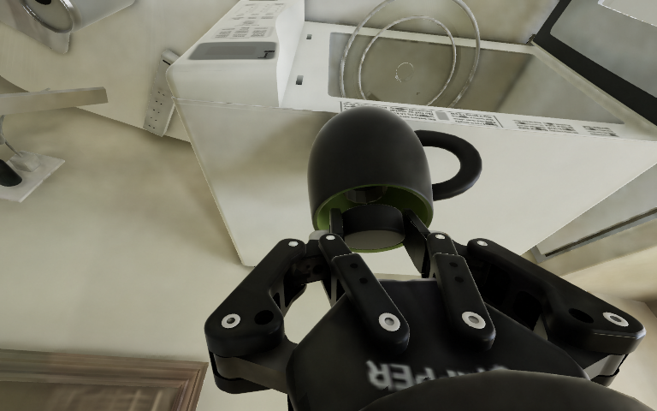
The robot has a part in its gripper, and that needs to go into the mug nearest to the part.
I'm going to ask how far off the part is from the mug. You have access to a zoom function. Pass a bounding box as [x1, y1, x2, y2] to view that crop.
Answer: [250, 70, 470, 290]
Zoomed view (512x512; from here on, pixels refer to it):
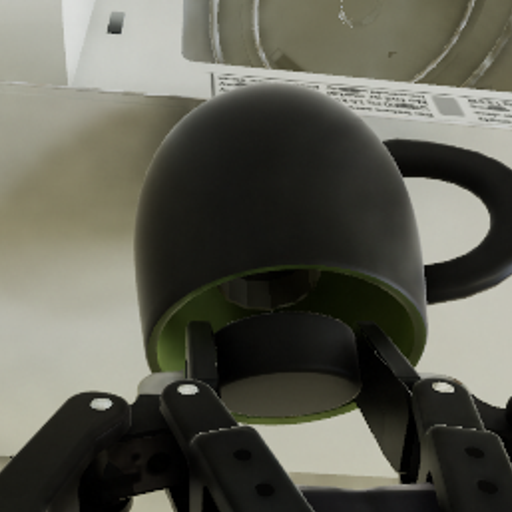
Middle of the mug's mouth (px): [282, 358]
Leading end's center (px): [279, 341]
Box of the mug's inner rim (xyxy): [155, 270, 416, 420]
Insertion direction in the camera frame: [0.02, -0.77, 0.63]
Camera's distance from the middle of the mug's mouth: 18.8 cm
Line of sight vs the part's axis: 67°
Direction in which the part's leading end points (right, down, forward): [0.00, -0.90, 0.44]
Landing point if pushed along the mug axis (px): [277, 326]
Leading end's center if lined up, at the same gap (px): [284, 373]
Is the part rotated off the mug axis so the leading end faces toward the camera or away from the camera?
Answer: Toward
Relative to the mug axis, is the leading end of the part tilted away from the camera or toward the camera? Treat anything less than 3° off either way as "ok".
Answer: Toward
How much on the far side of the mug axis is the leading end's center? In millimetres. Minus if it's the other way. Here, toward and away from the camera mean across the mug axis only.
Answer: -17.2
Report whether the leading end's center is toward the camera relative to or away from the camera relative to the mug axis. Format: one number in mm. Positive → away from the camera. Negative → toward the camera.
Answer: -17.2
